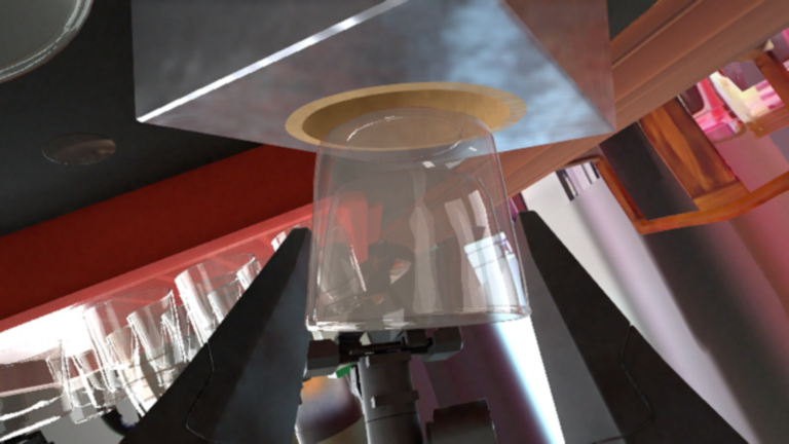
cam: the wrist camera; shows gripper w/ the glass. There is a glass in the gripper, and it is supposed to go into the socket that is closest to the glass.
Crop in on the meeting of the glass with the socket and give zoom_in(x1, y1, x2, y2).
zoom_in(170, 0, 570, 400)
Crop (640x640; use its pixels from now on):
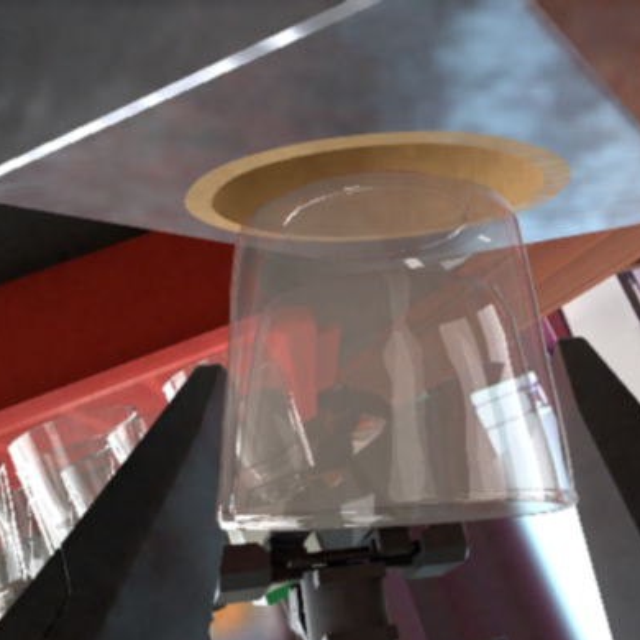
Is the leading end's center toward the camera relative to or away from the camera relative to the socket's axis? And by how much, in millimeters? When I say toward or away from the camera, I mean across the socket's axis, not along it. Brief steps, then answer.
Leading end at (378, 222), socket at (377, 201)
Gap along the axis ≈ 4.2 mm
Pushed straight in, it lands at (377, 197)
Its miss has a component of 4.0 px toward the camera
Scale that way ≈ 1.57 px/mm
Offset = 4.0 / 1.57 = 2.5 mm
Answer: toward, 2.5 mm
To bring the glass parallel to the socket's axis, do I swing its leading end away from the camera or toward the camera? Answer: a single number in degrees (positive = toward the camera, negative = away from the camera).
+9
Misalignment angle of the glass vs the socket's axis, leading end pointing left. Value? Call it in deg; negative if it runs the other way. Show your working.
Leading end at (378, 222)
30 mm back along its center line: (388, 400)
If it were straight, that would be at (389, 402)
The difference has a component of 1.6 px left
At about 6.16 px/mm, that's 1.6 / 6.16 = 0.3 mm
Its rear end leans asin(0.3 / 30) = 1° that way, so its leading end points right
Answer: -1
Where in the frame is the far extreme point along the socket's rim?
(379, 235)
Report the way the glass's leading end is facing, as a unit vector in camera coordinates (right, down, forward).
[-0.04, -0.98, 0.19]
